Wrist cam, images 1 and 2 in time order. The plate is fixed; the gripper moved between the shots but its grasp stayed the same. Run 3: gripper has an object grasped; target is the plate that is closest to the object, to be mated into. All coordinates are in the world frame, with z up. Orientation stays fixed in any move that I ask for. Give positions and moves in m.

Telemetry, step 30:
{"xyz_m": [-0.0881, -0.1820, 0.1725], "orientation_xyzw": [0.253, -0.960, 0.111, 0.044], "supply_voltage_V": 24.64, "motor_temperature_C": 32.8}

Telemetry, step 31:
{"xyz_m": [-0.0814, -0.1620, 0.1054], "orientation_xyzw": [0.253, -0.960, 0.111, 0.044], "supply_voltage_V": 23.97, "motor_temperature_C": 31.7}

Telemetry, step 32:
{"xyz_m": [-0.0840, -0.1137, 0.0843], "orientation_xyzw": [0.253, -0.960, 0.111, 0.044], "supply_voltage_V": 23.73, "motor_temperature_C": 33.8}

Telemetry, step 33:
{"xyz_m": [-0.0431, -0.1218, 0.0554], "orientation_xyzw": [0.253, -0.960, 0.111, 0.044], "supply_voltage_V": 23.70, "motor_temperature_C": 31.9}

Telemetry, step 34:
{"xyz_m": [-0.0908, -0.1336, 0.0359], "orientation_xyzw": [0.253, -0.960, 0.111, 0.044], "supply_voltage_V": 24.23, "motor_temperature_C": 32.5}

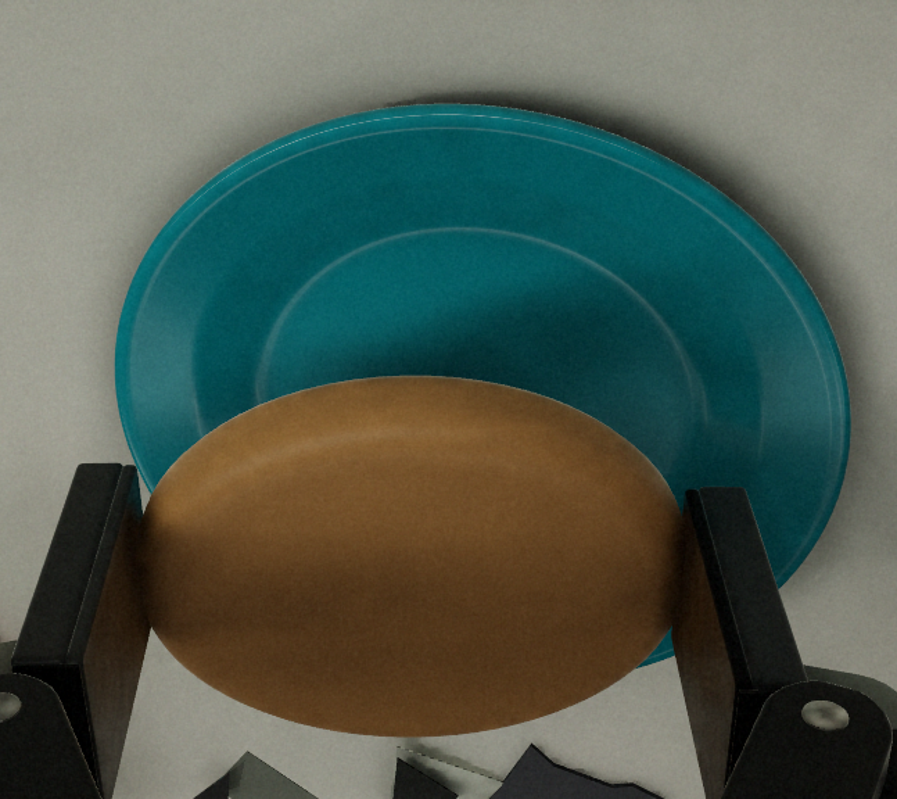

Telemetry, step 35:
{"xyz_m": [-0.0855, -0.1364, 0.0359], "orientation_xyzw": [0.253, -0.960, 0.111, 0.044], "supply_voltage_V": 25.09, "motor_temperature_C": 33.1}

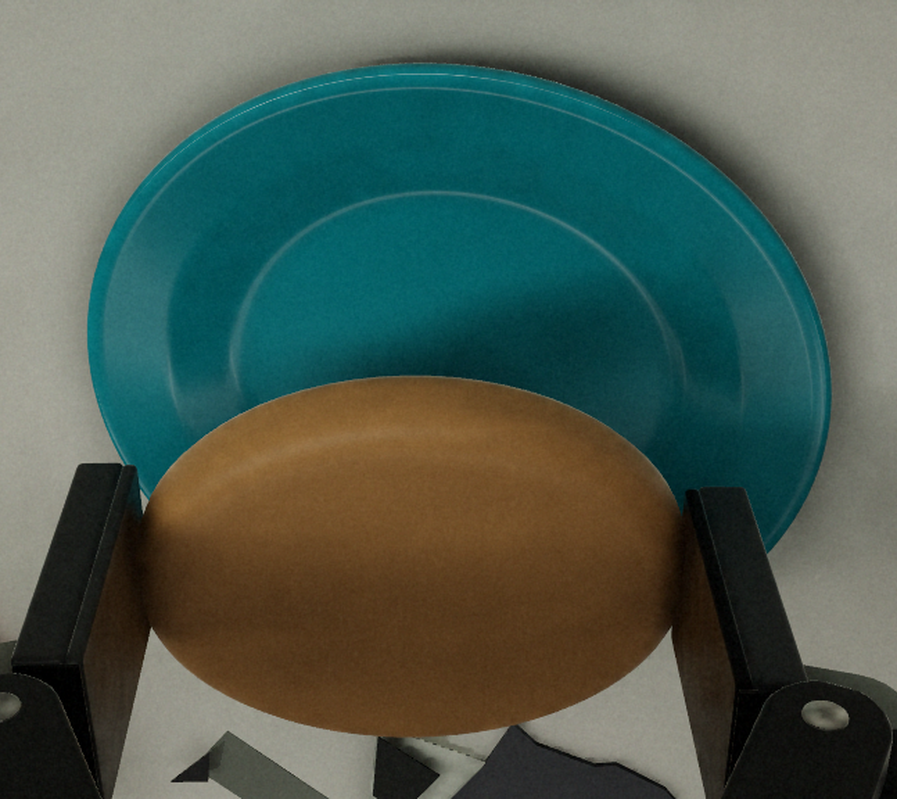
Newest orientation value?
[0.253, -0.960, 0.111, 0.044]

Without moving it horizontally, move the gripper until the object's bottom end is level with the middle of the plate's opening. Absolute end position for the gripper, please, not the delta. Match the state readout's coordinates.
[-0.0855, -0.1364, 0.0097]

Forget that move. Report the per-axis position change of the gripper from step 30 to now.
[0.0026, 0.0456, -0.1366]

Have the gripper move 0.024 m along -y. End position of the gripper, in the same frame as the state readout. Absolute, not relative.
[-0.0855, -0.1604, 0.0359]
